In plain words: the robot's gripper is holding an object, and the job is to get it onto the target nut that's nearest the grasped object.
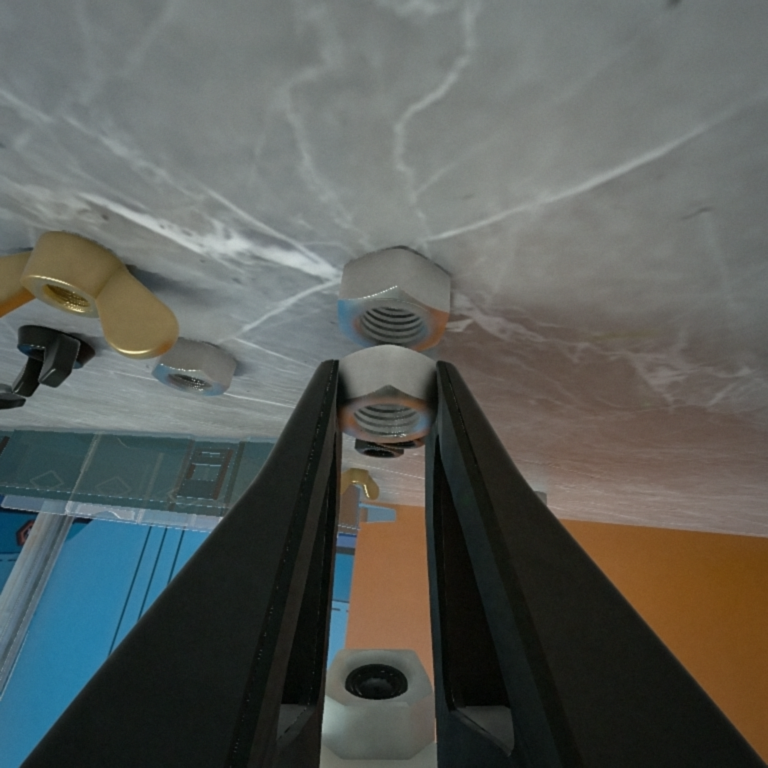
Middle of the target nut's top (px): (390, 329)
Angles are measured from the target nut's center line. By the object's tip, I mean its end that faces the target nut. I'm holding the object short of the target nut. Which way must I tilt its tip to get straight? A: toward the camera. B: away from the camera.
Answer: A
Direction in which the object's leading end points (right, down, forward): [0.01, -0.84, 0.54]
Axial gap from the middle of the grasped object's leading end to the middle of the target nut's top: 7.8 mm
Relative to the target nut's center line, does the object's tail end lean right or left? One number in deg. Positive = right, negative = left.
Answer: 5
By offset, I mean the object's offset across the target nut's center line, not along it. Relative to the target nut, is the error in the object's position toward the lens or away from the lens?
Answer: Away from the lens
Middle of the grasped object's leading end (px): (386, 375)
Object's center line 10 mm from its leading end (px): (386, 413)
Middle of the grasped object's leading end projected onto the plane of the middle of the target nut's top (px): (389, 346)
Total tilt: 10°
